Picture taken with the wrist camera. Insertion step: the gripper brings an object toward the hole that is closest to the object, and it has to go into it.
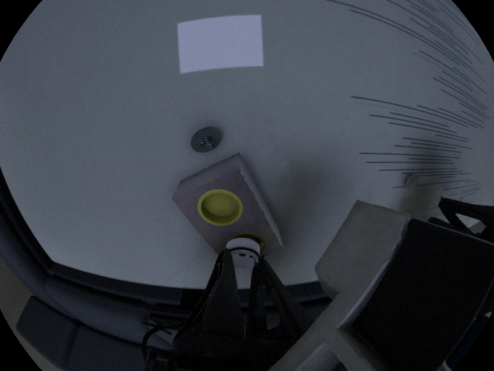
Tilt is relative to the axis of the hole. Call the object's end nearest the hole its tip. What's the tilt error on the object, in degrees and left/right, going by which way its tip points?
4° right

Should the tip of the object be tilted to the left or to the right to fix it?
The tip should be tilted to the left.

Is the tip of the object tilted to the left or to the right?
The tip is tilted to the right.

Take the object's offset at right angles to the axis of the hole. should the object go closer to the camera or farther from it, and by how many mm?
farther from the camera, 4.0 mm

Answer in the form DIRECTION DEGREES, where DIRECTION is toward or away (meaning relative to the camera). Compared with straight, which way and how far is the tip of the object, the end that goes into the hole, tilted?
toward 7

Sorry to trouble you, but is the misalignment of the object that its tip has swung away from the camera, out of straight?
No

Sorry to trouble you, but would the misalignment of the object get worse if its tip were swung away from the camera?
No

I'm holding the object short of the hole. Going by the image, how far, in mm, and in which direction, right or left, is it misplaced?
2.7 mm, left

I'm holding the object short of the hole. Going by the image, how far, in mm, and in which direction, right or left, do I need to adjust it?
2.7 mm, right
